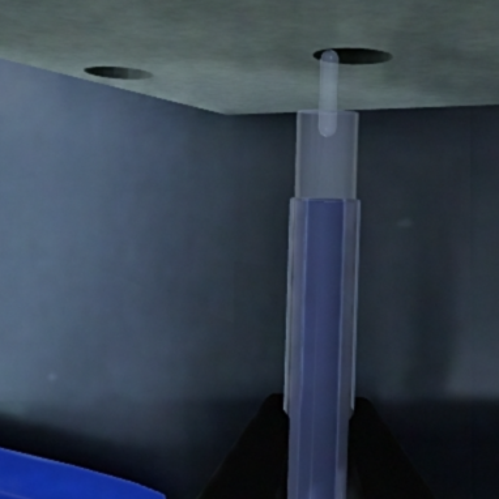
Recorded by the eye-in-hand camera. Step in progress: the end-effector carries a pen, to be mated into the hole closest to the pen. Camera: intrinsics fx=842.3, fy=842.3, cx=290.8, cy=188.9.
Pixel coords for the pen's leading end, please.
(329, 49)

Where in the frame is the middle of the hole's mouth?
(352, 56)

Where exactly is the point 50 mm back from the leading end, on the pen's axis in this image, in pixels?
(317, 452)

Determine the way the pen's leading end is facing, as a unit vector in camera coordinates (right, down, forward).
[0.03, -1.00, -0.01]

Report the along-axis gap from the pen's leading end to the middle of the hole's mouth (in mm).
0.2 mm

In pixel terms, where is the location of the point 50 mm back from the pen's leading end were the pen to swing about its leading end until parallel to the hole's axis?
(314, 459)

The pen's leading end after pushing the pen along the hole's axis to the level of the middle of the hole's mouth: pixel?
(330, 48)

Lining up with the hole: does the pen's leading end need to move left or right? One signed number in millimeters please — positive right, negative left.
2.9

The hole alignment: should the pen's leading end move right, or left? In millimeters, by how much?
Right, 2.9 mm

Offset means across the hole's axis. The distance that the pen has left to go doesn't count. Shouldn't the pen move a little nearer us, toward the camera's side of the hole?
No

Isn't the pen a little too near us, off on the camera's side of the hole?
Yes

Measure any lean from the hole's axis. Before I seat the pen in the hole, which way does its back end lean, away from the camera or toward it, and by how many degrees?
Away from the camera, by 3 degrees.
